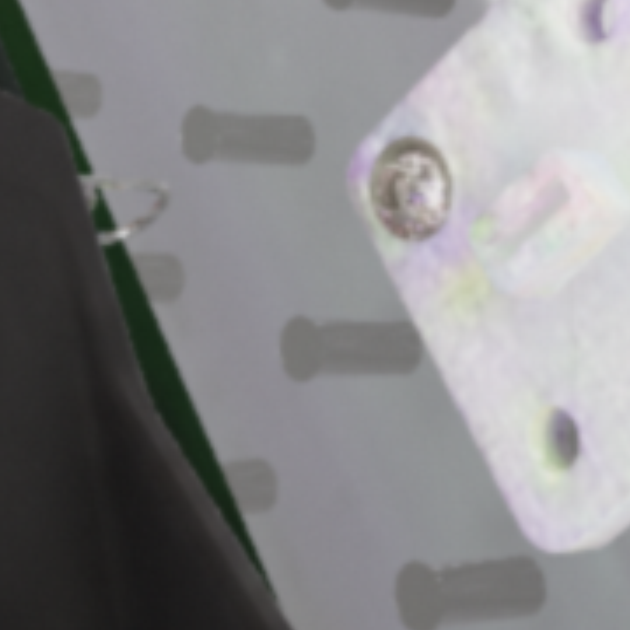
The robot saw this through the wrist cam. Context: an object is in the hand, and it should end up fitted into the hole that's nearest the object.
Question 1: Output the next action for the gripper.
Tilt the object's tail end 5° away from the camera, pivoting on its leading end. Shift the object 5.6 mm towards the camera. Then guide it straight in.
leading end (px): (158, 213)
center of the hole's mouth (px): (526, 221)
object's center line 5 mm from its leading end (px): (113, 212)
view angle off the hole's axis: 38°
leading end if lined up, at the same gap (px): (209, 211)
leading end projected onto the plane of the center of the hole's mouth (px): (474, 224)
